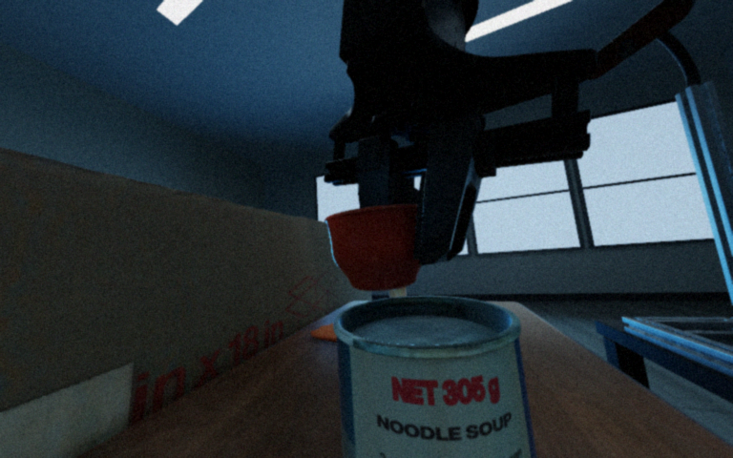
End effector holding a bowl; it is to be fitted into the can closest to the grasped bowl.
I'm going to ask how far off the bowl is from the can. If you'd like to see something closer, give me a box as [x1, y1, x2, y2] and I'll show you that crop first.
[120, 18, 560, 458]
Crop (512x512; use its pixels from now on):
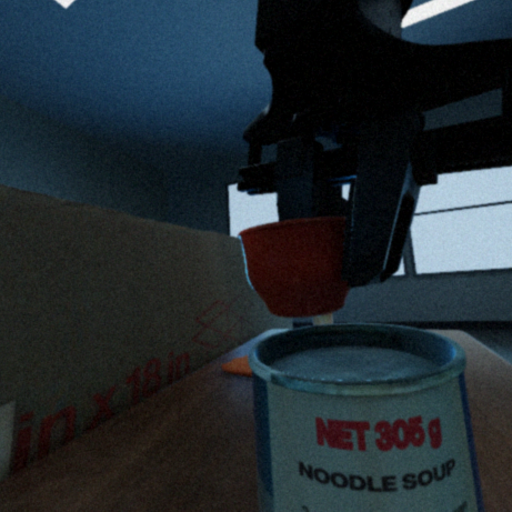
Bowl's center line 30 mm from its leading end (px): [298, 233]
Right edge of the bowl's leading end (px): [344, 307]
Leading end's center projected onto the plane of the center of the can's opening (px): [308, 335]
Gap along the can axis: 9 mm
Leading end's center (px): [307, 310]
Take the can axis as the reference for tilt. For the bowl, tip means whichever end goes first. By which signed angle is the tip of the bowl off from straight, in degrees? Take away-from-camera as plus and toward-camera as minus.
+3°
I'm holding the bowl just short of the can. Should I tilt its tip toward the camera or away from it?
Toward the camera.
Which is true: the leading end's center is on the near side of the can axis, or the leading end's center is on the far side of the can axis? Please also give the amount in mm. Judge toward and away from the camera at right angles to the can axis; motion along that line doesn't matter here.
Far side, 11 mm
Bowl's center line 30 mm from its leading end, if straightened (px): [300, 234]
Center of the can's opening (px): [346, 341]
